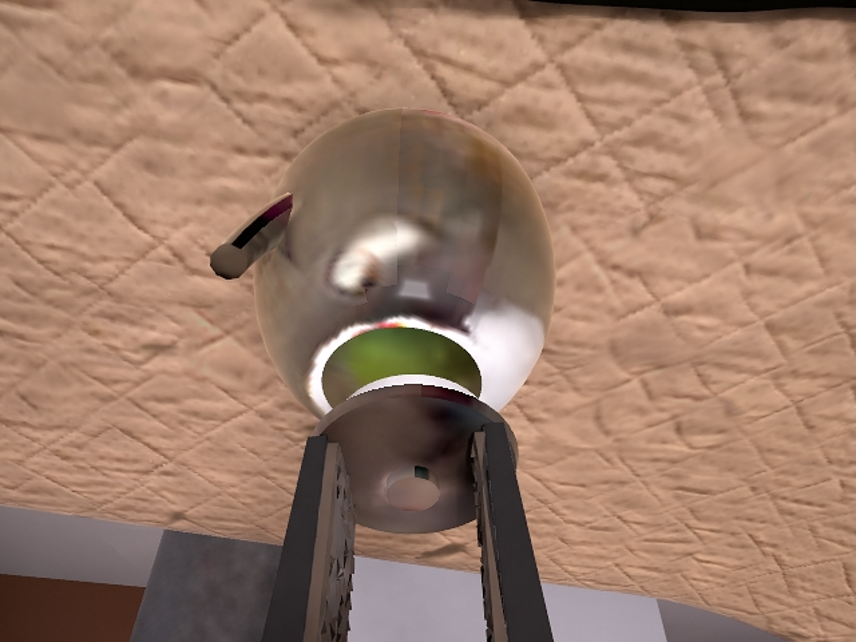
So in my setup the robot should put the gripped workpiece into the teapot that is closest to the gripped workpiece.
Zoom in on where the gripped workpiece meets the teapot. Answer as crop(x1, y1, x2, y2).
crop(290, 230, 610, 550)
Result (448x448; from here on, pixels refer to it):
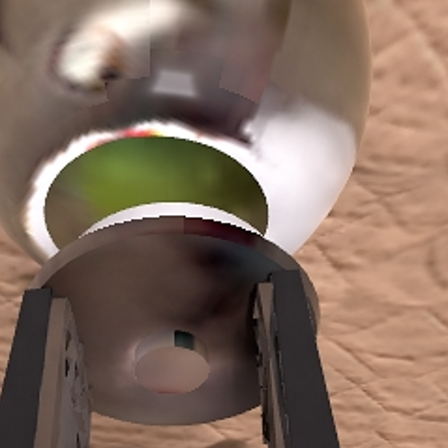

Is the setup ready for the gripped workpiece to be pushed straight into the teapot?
Not yet. Swing the gripped workpiece's tail end 3.8 deg to the far side, pivoting on its leading end. Move the gripped workpiece 2.8 mm left and 3.4 mm to the far side. Then guide it straight in.

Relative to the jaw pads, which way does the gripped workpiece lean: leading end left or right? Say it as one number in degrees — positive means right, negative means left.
+0.1

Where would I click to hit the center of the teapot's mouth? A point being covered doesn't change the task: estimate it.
[156, 218]

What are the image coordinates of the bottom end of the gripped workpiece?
[171, 283]

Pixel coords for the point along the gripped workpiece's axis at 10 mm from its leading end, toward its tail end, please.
[171, 331]

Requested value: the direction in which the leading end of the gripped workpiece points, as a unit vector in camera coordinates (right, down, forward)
[-0.02, -0.61, 0.79]

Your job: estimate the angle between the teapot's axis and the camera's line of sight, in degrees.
46.9

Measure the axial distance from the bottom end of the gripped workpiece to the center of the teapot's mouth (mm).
17.4

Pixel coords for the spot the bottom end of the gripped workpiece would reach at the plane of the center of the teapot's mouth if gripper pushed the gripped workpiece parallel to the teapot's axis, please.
[173, 205]
